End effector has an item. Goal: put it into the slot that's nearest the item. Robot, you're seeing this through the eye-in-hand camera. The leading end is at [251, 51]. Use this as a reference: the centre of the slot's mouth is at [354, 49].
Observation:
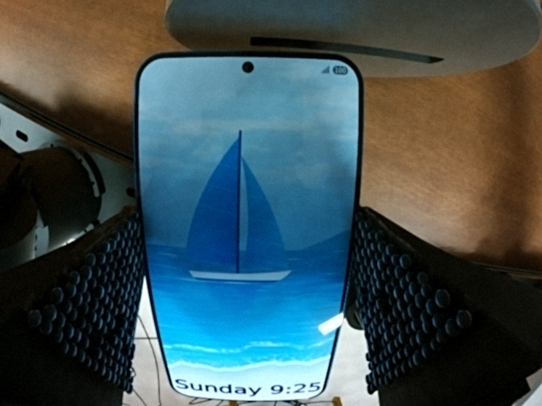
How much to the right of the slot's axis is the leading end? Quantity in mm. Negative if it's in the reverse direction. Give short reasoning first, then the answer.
Leading end at [251, 51], slot at [354, 49]
Gap along the axis ≈ 6.8 mm
Pushed straight in, it lands at [252, 32]
Its miss has a component of 102.5 px to the left
Scale that way ≈ 2.8 px/mm
Offset = 102.5 / 2.8 = 36.6 mm
Final answer: -36.6
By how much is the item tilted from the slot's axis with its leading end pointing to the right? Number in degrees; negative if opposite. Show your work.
Leading end at [251, 51]
50 mm back along its center line: [247, 203]
If it were straight, that would be at [245, 202]
The difference has a component of 2.6 px to the right
At about 2.95 px/mm, that's 2.6 / 2.95 = 0.9 mm
Its tail end leans asin(0.9 / 50) = 1° that way, so its leading end points to the left
Final answer: -1
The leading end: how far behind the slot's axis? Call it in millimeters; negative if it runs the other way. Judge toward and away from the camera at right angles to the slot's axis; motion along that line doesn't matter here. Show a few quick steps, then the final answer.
Leading end at [251, 51], slot at [354, 49]
Gap along the axis ≈ 6.8 mm
Pushed straight in, it lands at [252, 32]
Its miss has a component of 14.2 px toward the viewer
Scale that way ≈ 0.76 px/mm
Offset = 14.2 / 0.76 = 18.7 mm
Final answer: -18.7
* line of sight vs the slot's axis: 76°
